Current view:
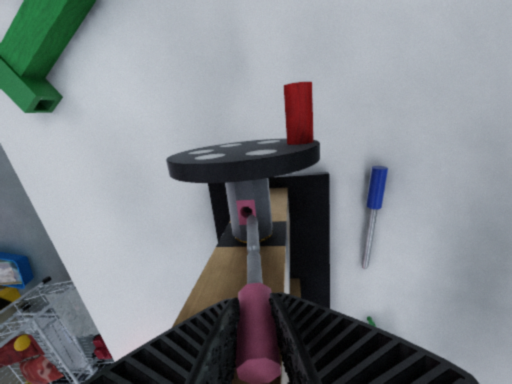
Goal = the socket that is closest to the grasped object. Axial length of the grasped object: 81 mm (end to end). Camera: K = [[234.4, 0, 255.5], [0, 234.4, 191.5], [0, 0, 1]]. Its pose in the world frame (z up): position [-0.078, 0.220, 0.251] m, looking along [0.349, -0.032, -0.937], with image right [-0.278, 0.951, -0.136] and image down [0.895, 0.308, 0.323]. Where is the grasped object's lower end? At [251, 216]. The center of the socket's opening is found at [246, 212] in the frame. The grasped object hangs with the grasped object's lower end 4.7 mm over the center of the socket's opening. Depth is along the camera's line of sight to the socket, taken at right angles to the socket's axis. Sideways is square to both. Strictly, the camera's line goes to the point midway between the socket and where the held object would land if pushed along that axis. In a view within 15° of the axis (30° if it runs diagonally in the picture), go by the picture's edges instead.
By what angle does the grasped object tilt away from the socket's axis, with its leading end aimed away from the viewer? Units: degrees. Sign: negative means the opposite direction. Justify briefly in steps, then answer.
Leading end at [251, 216]
50 mm back along its center line: [254, 283]
If it were straight, that would be at [232, 271]
The difference has a component of 4.5 px away from the viewer
At about 2.09 px/mm, that's 4.5 / 2.09 = 2.2 mm
Its tail end leans asin(2.2 / 50) = 3° that way, so its leading end points toward the viewer
So: -3

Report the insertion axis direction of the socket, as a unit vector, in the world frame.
[0.00, 0.00, -1.00]

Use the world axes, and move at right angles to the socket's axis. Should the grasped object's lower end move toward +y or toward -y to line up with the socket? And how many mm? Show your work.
Move to the right ≈ -3.8 mm, along [0.07, 1.00, 0.00]
Move away from the viewer ≈ 0.9 mm, along [1.00, -0.07, 0.00]
y: -3.8 × 1.0 + 0.9 × -0.07 = -3.9 mm
So: -y, 3.9 mm

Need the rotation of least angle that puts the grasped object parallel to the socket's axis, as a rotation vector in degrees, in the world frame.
[11, -3, 0]

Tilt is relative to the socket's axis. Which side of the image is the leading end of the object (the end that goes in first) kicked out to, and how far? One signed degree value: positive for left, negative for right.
12°

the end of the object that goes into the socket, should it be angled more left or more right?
right

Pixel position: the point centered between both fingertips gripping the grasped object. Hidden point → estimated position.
[256, 312]

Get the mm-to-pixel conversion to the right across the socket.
1.7

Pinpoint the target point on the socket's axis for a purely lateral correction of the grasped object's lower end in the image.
[245, 215]

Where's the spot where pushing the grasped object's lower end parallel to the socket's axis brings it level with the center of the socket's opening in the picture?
[253, 213]

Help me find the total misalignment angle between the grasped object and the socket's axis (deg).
12 degrees

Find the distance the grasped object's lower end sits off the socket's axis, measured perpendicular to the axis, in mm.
3.9 mm
